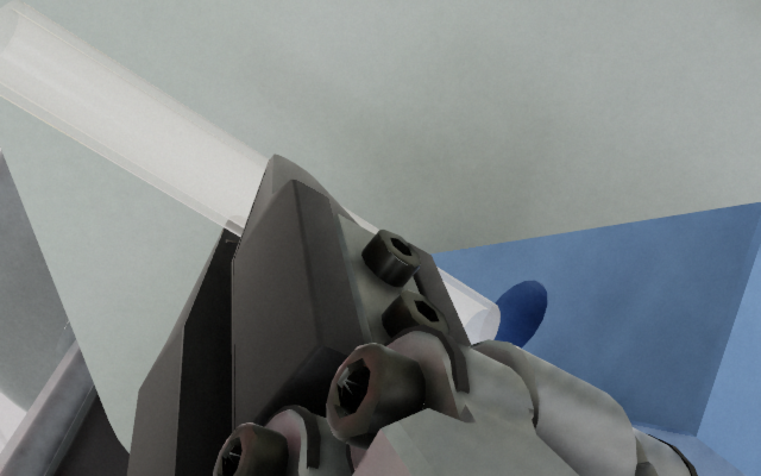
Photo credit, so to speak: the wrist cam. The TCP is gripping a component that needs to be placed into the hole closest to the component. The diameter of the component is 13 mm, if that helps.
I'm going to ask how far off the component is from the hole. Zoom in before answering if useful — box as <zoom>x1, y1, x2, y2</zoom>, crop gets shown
<zoom>340, 160, 630, 450</zoom>
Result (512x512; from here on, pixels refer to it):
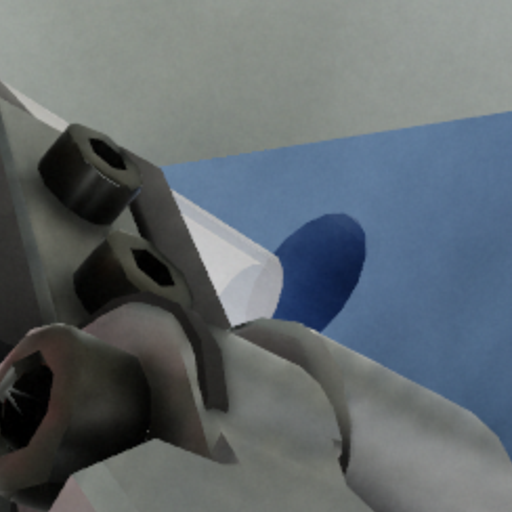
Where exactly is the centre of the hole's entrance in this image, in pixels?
(303, 281)
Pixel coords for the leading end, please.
(239, 306)
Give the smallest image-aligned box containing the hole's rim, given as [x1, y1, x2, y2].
[246, 213, 365, 353]
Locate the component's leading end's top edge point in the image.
(273, 253)
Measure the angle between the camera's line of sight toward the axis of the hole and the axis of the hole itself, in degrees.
58.1°
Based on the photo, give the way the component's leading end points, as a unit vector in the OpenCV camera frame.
[0.81, 0.51, 0.30]
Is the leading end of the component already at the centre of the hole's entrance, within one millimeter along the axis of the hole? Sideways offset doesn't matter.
no
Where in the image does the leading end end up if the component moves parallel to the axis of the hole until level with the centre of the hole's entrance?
(287, 341)
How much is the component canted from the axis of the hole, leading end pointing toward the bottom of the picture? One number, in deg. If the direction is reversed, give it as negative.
-3.7
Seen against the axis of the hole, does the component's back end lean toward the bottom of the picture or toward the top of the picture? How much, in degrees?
down, 3.7°
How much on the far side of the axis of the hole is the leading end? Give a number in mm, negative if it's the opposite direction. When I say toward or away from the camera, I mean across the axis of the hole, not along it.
-4.4
